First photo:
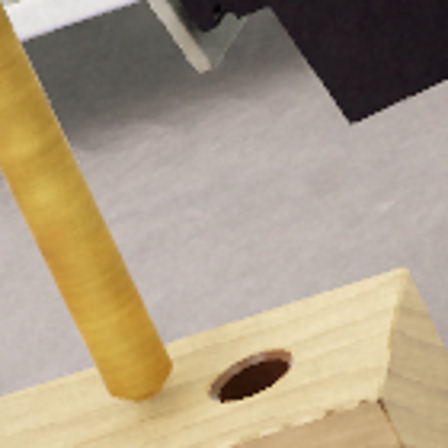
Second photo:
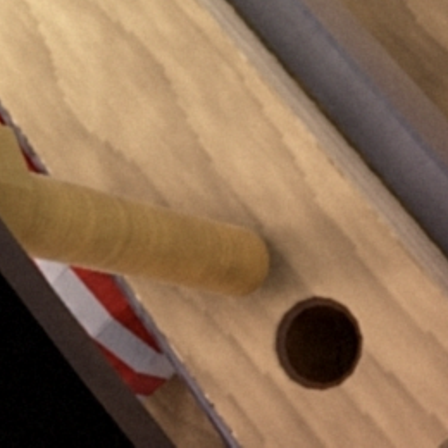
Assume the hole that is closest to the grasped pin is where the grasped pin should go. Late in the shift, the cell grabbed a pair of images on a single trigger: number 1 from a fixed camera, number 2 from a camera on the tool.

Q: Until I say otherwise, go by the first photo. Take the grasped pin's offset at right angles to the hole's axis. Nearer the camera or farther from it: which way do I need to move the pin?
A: Nearer the camera.
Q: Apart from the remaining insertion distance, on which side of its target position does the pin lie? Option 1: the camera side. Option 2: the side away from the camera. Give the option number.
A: 2
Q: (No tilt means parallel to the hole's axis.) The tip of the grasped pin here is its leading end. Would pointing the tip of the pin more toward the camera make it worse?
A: No
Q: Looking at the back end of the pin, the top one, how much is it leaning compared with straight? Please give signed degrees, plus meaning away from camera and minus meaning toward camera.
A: -3°
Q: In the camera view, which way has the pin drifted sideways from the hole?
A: To the left
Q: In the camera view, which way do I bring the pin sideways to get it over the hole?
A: To the right
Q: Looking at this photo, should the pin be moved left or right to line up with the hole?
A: It should be moved right.
